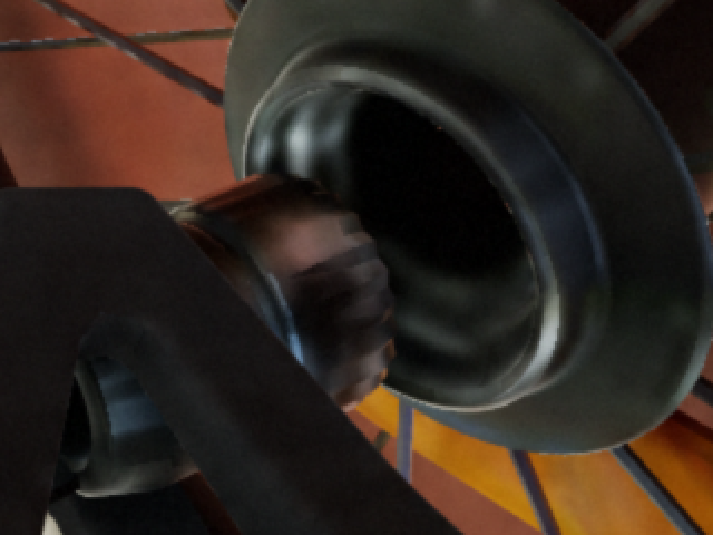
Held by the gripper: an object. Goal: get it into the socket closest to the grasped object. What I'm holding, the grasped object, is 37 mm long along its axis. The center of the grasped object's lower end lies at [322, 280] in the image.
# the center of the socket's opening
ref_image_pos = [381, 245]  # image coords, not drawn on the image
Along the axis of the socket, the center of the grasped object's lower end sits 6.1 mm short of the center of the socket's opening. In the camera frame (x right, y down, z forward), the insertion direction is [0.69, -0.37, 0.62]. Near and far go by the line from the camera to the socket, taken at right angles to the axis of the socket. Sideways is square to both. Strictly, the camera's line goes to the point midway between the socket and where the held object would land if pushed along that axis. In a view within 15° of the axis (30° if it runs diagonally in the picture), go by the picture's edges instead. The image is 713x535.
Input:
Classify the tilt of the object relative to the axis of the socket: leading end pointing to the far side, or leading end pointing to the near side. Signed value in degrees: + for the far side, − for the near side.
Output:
0
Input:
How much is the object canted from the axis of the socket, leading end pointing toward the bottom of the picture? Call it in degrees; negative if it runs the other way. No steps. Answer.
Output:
12
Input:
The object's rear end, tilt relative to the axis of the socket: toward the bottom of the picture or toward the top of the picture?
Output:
Up
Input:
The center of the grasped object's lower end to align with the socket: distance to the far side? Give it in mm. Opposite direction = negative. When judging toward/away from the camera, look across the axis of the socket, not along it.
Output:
-3.1
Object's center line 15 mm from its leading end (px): [201, 333]
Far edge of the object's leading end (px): [271, 321]
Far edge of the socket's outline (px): [302, 307]
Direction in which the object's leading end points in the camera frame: [0.80, -0.21, 0.56]
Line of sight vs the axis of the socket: 50°
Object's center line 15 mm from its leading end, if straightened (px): [219, 362]
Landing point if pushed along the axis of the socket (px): [359, 250]
